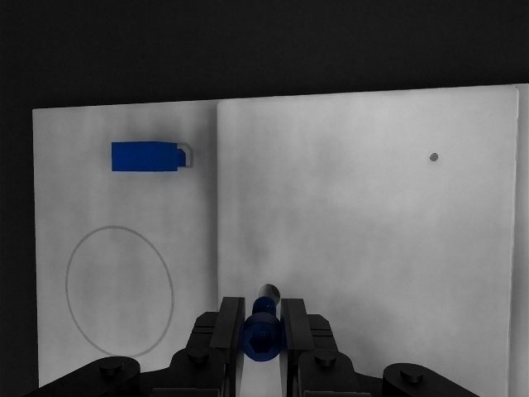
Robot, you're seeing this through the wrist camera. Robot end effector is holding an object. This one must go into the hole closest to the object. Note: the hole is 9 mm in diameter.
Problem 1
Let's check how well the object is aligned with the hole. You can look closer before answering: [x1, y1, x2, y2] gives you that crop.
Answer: [190, 250, 330, 390]
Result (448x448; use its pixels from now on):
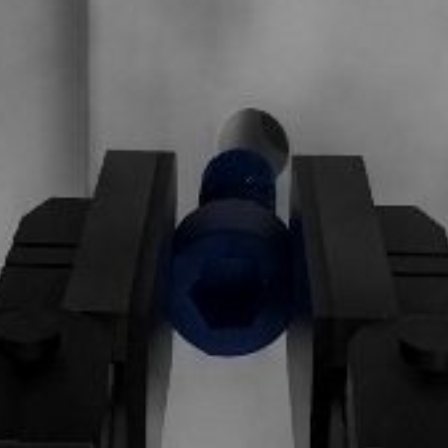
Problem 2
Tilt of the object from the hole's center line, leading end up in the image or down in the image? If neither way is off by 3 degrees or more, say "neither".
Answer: up
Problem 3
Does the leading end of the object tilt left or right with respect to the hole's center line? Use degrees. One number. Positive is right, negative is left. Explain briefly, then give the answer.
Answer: Leading end at (238, 183)
20 mm back along its center line: (232, 259)
If it were straight, that would be at (160, 235)
The difference has a component of 66.9 px right
At about 9.38 px/mm, that's 66.9 / 9.38 = 7.1 mm
Its rear end leans asin(7.1 / 20) = 21° that way, so its leading end points left
Answer: -21
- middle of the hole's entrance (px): (252, 146)
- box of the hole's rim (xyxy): [218, 109, 286, 183]
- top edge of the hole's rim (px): (252, 109)
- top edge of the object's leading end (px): (238, 147)
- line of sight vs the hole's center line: 26 degrees
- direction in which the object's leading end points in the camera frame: [0.03, -0.16, 0.99]
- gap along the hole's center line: 14.4 mm
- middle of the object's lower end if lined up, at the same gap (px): (203, 176)
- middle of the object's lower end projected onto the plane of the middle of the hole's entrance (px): (285, 152)
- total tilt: 22 degrees
